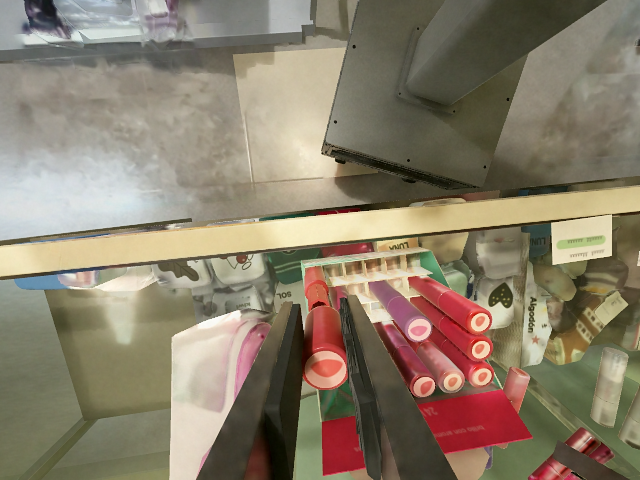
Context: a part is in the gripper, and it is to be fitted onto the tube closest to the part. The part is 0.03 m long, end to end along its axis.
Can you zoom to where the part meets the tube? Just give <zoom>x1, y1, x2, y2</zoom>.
<zoom>260, 260, 390, 390</zoom>
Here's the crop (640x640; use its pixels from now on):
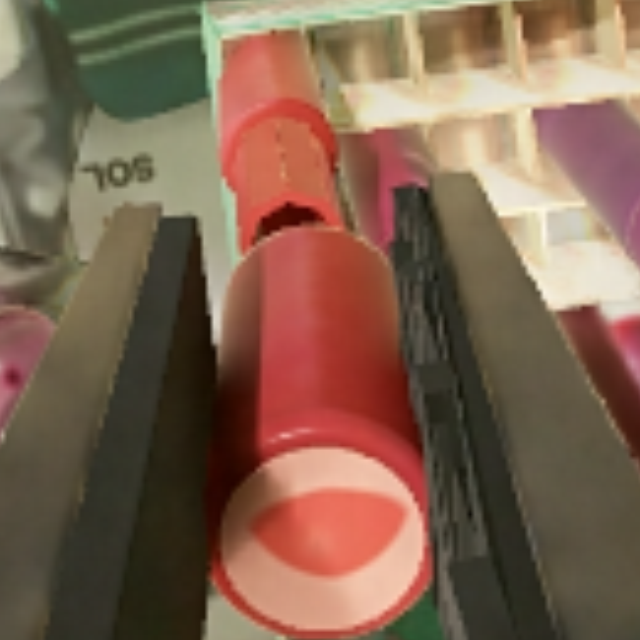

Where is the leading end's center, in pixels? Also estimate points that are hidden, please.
(313, 308)

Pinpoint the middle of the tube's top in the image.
(293, 241)

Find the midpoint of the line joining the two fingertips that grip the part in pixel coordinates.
(307, 310)

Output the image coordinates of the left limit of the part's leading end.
(224, 321)

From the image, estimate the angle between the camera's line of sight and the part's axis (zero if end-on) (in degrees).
29

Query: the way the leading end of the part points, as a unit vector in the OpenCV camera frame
[0.00, -0.16, 0.99]

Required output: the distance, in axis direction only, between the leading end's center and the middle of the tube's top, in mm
26

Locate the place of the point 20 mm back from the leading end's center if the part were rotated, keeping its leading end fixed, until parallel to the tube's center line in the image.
(337, 440)

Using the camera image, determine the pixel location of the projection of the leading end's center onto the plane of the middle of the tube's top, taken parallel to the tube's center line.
(293, 193)

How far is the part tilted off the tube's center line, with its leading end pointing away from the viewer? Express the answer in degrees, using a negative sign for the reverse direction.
0

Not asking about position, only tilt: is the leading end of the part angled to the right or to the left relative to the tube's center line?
right

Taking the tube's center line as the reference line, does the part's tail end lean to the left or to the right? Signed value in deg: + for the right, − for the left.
-4

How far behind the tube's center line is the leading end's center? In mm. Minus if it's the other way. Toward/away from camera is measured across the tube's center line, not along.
-6

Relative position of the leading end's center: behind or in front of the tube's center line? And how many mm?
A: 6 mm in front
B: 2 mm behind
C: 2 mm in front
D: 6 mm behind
A
